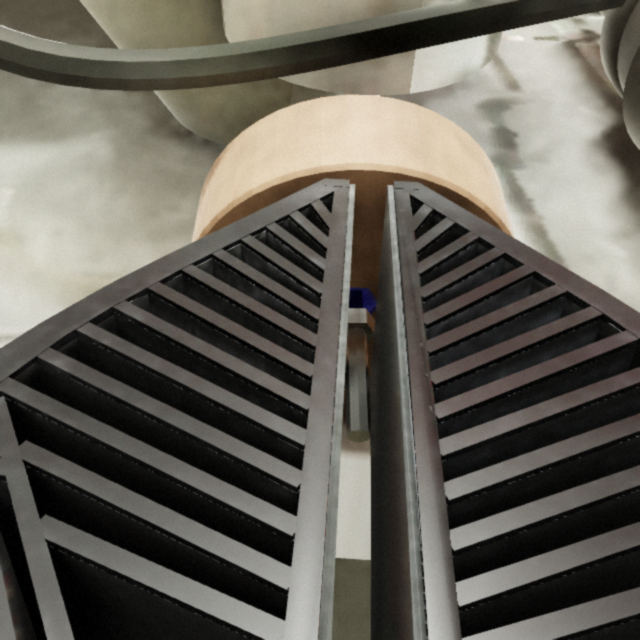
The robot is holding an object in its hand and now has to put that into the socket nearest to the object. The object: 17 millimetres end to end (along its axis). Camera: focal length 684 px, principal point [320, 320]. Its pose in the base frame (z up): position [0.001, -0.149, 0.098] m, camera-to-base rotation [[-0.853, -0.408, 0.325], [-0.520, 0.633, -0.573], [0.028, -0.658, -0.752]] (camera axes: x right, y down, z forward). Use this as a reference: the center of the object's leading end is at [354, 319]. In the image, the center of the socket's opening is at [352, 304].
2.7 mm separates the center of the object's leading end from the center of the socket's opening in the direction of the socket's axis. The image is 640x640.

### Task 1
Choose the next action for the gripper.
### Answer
It's lined up and straight, so guide it straight in.
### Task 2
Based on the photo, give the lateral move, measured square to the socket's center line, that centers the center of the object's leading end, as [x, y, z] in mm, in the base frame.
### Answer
[0.2, 0.1, 0.0]
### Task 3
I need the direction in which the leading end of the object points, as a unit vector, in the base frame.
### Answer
[0.52, -0.86, 0.02]
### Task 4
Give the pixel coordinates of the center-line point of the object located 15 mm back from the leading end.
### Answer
[358, 420]
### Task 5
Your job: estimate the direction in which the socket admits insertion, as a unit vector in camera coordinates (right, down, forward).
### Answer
[0.01, -0.75, 0.66]
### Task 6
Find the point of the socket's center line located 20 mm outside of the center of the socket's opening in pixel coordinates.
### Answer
[357, 436]
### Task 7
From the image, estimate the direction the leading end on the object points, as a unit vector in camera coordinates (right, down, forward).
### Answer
[0.00, -0.77, 0.64]
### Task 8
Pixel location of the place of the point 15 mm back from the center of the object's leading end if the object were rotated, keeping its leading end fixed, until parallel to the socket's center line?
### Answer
[358, 419]
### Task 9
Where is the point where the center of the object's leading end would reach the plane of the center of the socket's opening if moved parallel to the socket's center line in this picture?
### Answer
[354, 304]
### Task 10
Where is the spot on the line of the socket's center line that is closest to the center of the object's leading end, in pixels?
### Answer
[353, 319]
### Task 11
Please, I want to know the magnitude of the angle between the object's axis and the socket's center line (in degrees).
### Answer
1 degree
